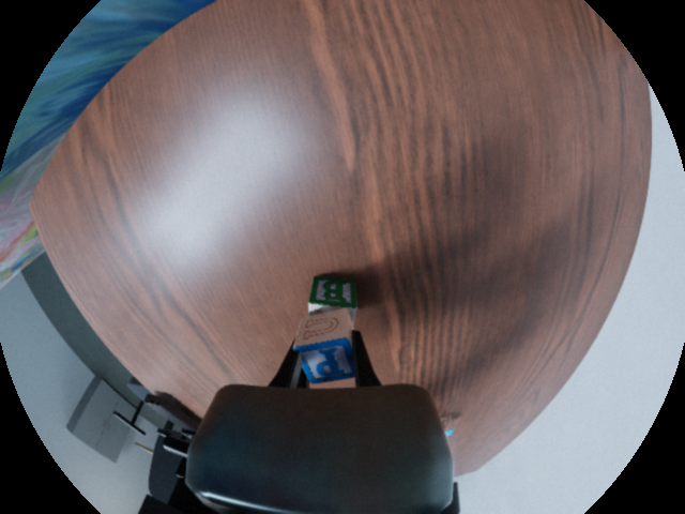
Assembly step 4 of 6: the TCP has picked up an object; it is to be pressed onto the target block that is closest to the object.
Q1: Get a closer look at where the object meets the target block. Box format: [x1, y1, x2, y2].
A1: [280, 260, 410, 390]
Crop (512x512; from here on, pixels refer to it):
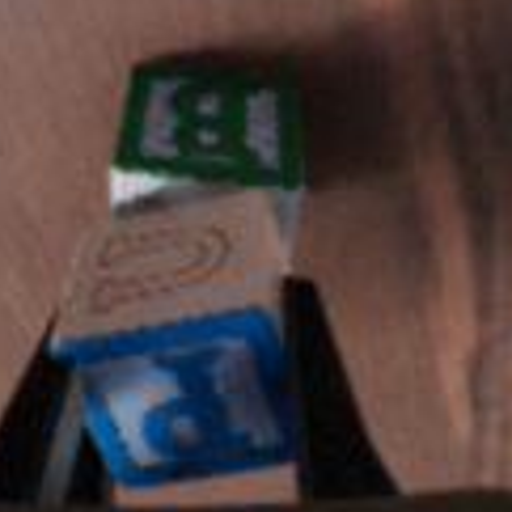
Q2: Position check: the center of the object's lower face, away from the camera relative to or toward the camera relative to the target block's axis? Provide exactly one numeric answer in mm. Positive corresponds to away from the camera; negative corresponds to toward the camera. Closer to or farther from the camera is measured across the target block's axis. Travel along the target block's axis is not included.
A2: +3.0
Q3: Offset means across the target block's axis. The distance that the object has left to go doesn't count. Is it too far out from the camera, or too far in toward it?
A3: Too far out from the camera, 3.0 mm.
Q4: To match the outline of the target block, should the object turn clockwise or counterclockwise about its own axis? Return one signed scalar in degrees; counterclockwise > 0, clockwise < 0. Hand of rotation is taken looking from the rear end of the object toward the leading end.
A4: -22
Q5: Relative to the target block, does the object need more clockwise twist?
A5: Yes.
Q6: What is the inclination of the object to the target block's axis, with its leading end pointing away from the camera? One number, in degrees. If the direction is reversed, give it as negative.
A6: +10
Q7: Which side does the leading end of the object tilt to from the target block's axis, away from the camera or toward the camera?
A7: Away
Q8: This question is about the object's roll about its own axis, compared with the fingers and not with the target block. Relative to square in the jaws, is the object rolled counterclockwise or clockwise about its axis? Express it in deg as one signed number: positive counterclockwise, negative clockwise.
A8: +11
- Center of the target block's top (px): (199, 246)
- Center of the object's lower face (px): (198, 280)
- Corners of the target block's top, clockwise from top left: (110, 166), (304, 185), (278, 313), (107, 297)
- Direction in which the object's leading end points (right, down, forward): [0.01, -0.33, 0.94]
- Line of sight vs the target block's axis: 45°
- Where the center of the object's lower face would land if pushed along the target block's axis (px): (199, 258)
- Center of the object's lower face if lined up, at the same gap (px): (198, 268)
